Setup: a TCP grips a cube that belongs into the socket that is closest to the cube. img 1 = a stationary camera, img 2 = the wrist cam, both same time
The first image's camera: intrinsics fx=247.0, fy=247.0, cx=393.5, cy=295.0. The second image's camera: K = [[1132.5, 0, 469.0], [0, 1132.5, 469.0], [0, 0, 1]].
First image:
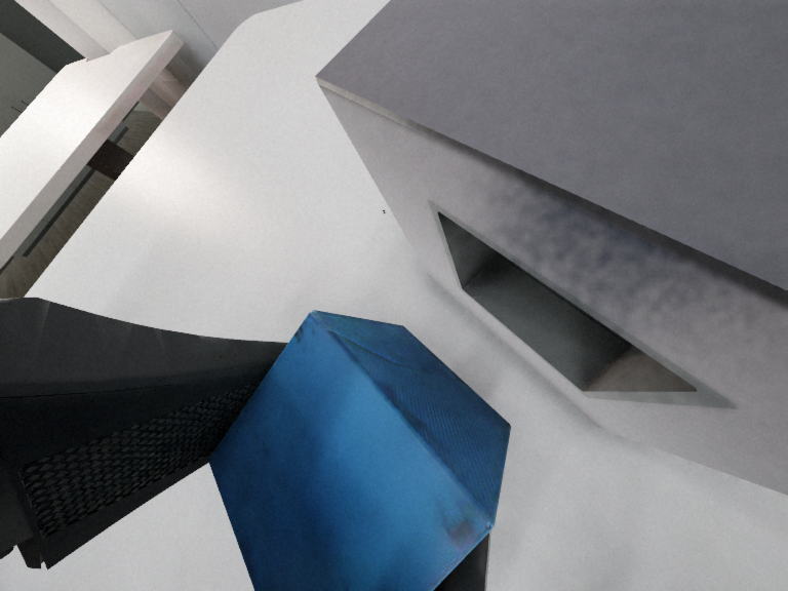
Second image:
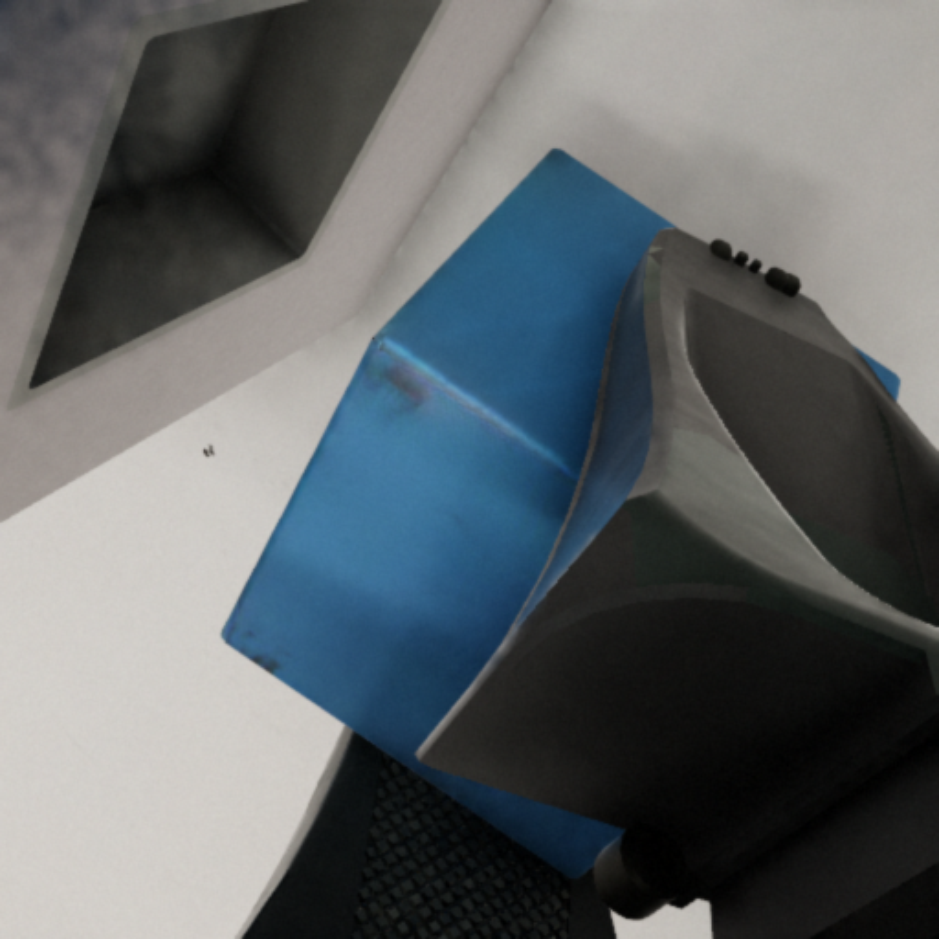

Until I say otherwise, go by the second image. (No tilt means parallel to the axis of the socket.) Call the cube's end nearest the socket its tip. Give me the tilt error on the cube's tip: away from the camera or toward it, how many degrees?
Toward the camera, 5°

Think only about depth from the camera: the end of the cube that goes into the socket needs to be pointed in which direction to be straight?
Away from the camera

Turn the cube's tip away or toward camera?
away

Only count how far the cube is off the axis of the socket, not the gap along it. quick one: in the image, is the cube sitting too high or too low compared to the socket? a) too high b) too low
b

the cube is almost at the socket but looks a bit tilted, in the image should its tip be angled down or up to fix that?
its tip should be angled up.

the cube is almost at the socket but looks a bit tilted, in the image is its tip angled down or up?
its tip is angled down.
